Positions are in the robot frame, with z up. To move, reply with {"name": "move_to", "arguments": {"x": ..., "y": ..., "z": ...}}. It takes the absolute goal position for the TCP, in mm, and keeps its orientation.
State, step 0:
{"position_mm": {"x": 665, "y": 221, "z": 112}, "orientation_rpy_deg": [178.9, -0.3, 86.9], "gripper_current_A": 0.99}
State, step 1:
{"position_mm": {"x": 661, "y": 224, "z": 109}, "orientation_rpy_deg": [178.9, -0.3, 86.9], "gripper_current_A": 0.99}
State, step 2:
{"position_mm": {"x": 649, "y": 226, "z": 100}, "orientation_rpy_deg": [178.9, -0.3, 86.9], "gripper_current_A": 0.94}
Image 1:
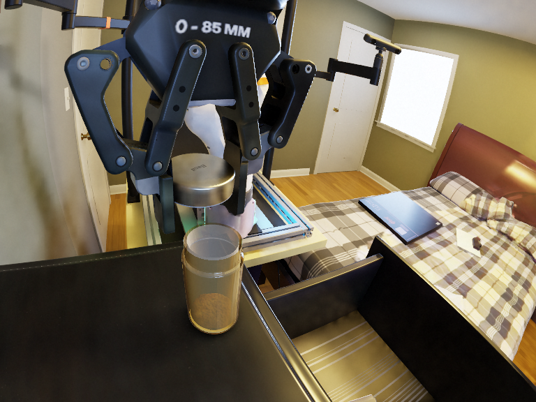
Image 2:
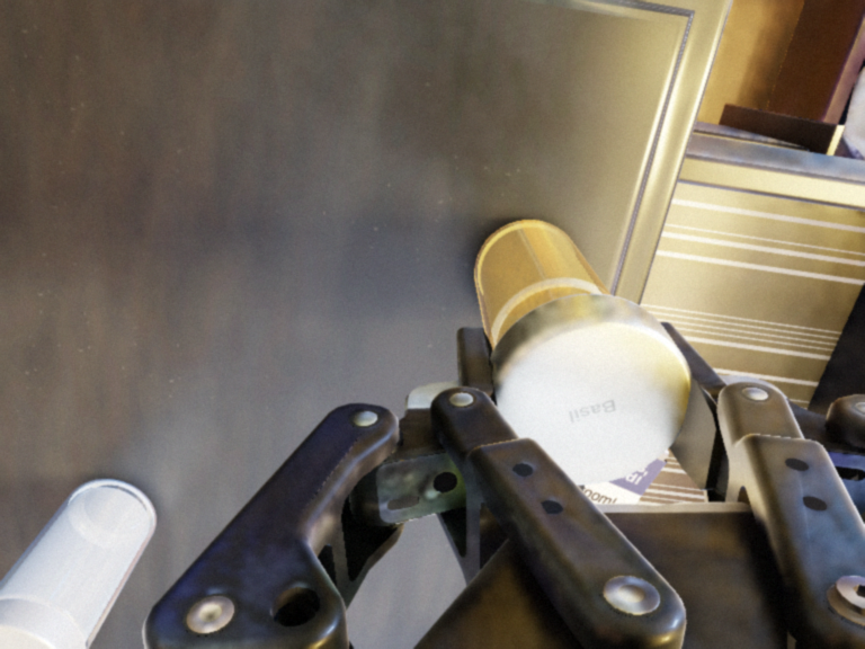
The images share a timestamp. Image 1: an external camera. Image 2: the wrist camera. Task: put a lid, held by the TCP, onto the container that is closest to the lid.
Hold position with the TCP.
{"name": "move_to", "arguments": {"x": 649, "y": 226, "z": 100}}

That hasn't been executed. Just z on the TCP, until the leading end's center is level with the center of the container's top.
{"name": "move_to", "arguments": {"x": 649, "y": 226, "z": 55}}

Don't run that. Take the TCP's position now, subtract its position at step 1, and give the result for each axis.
{"x": -12, "y": 2, "z": -9}

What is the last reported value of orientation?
[178.9, -0.3, 86.9]
